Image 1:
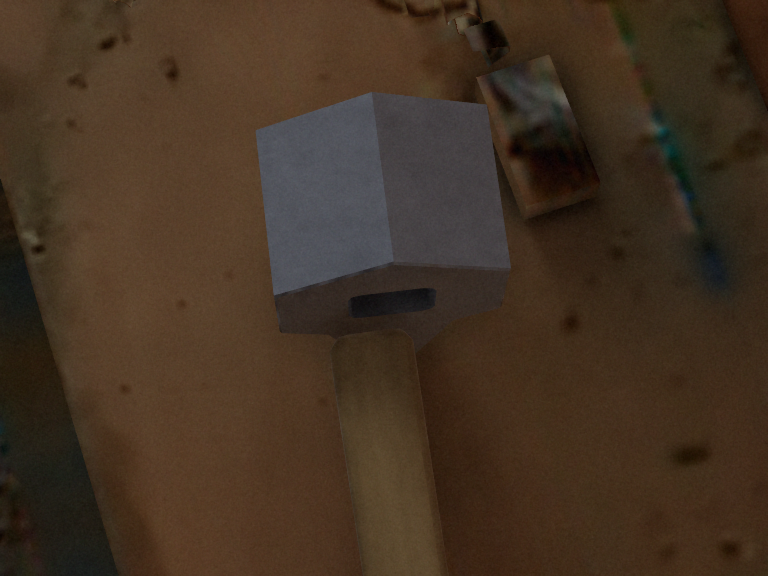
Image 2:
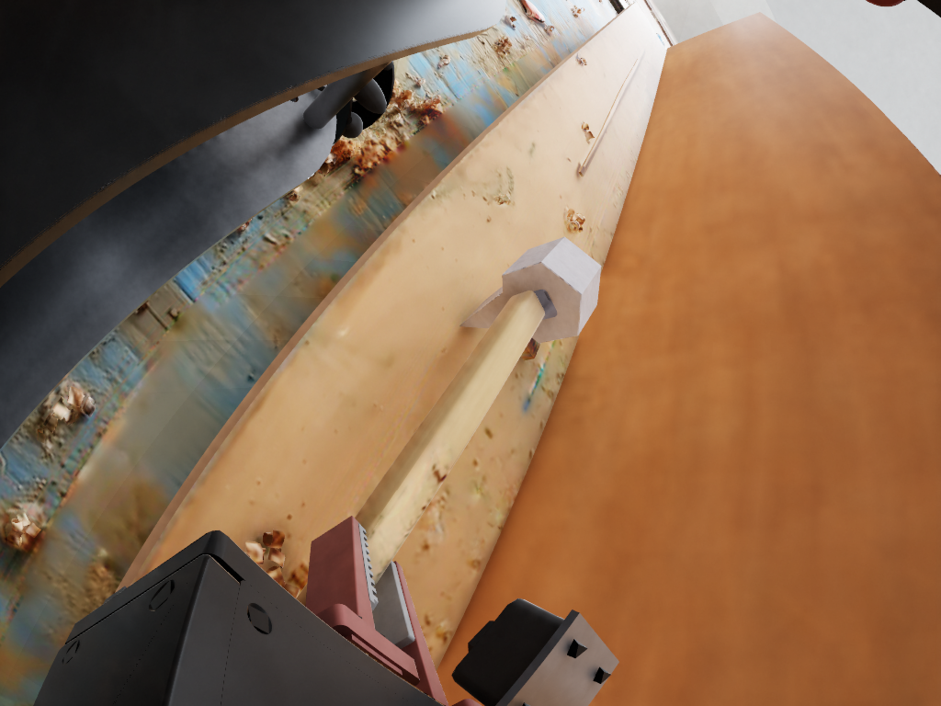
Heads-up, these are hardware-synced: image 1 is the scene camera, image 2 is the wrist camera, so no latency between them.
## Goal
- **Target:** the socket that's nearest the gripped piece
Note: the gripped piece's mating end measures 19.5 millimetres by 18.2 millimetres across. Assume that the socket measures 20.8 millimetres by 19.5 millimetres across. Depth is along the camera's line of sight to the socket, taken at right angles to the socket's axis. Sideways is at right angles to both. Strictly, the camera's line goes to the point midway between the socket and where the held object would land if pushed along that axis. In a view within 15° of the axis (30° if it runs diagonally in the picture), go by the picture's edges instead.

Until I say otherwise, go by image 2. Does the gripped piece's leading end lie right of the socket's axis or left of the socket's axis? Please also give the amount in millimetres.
left, 5.8 mm
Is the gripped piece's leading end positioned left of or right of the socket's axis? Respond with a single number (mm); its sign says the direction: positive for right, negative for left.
-5.8
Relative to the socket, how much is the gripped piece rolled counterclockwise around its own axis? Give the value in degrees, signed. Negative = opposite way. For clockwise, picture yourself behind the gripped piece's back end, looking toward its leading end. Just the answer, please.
+0.2
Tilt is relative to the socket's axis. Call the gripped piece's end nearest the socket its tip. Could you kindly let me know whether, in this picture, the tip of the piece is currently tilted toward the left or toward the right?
The tip is tilted toward the left.
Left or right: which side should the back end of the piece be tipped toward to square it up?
Left
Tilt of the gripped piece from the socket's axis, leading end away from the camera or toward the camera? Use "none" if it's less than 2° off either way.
away
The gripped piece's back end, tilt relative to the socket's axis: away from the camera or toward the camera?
toward
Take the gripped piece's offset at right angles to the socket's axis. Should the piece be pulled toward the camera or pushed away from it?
pushed
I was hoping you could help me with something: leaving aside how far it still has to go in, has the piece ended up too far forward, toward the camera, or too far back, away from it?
forward
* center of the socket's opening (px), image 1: [392, 303]
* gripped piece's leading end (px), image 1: [370, 343]
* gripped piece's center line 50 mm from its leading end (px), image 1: [401, 549]
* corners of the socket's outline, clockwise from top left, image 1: [347, 296], [437, 286], [434, 309], [348, 319]
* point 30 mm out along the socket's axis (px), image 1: [408, 427]
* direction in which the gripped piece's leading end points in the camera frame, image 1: [-0.14, -0.91, 0.39]
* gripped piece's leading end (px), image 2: [529, 304]
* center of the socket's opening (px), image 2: [539, 305]
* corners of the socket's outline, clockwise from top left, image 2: [520, 294], [545, 288], [559, 316], [534, 321]
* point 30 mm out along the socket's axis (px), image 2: [519, 330]
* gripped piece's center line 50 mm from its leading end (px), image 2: [499, 349]
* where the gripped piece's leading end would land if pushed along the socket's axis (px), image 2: [534, 297]
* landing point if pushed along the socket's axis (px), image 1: [365, 307]
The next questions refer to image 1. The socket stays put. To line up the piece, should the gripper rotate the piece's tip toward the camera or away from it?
Rotate the tip 6.6° toward the camera.
